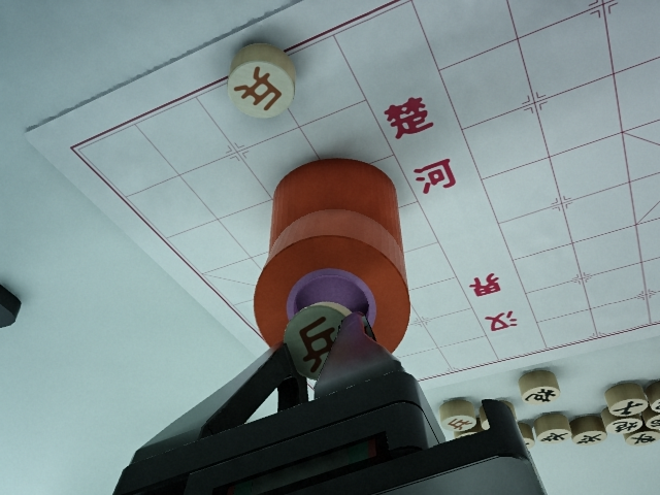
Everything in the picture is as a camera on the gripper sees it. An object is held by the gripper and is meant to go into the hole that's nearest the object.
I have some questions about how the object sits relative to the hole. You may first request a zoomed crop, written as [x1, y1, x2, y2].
[260, 210, 420, 370]
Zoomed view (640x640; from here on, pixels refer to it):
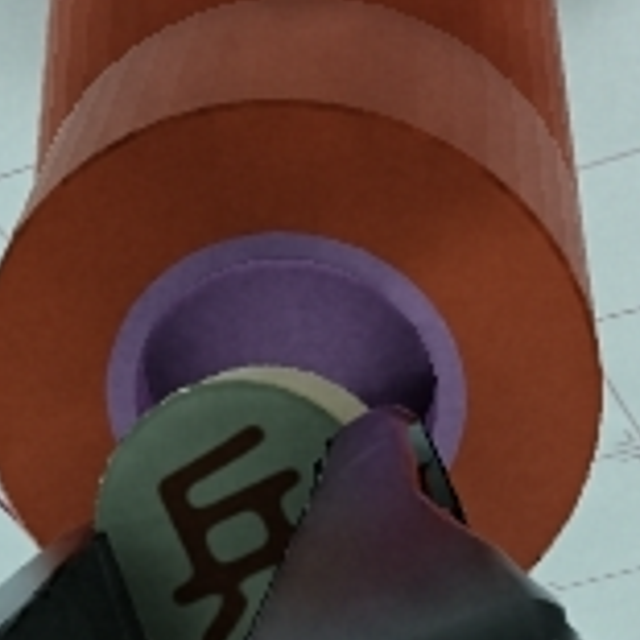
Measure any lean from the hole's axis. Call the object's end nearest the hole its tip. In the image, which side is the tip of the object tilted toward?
Right
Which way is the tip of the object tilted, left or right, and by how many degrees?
Right, 10 degrees
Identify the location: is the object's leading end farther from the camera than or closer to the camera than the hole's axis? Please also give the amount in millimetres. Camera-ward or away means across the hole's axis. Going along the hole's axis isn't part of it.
farther, 3.3 mm
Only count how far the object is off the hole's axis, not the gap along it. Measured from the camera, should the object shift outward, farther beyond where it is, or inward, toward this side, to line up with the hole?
Inward
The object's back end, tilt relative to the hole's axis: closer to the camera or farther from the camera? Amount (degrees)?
closer, 19 degrees
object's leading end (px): (271, 509)
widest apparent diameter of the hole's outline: 304 px
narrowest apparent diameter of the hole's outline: 272 px
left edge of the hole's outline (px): (134, 377)
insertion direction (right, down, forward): [0.07, -0.35, 0.94]
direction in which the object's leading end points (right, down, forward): [0.20, 0.00, 0.98]
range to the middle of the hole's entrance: 22.1 cm
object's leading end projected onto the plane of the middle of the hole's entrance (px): (282, 432)
